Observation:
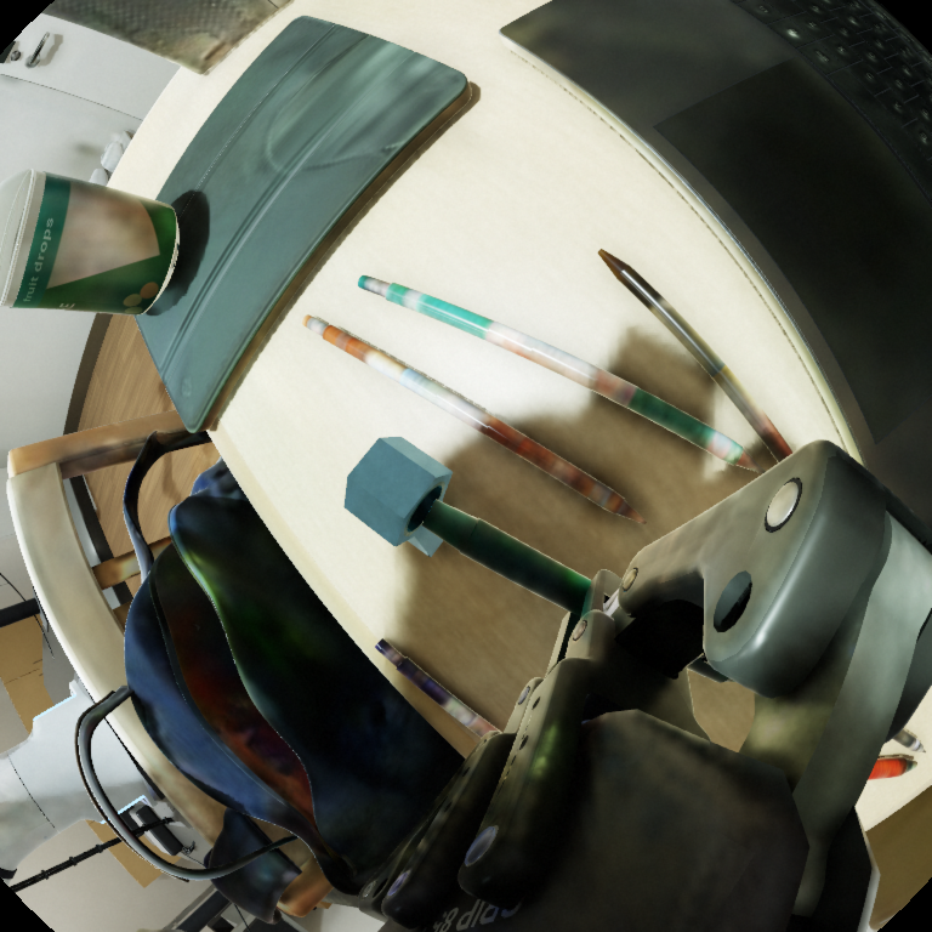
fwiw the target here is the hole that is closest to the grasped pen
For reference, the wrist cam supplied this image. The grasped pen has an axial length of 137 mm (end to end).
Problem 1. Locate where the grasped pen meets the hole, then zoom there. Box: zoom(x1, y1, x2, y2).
zoom(340, 410, 570, 640)
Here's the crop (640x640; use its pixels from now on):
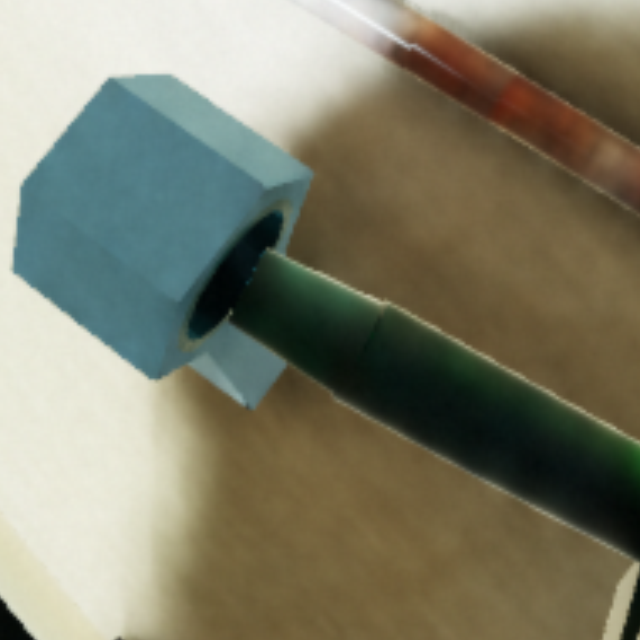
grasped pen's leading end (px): [245, 284]
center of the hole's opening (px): [236, 276]
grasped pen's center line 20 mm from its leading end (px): [409, 377]
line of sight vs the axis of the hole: 77 deg
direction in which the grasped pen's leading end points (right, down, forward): [-0.87, -0.50, -0.02]
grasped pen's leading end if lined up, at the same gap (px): [249, 285]
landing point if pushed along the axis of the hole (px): [231, 274]
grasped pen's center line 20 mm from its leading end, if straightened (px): [401, 394]
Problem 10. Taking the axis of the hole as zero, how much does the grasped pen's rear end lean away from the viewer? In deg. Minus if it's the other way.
+13
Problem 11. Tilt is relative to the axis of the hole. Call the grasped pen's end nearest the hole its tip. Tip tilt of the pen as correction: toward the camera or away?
As correction, the tip should be tilted 13° away from the camera.
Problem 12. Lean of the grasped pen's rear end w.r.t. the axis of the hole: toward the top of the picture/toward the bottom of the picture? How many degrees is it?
up, 6 deg
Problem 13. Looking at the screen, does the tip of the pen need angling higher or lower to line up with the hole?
Higher
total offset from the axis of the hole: 2 mm
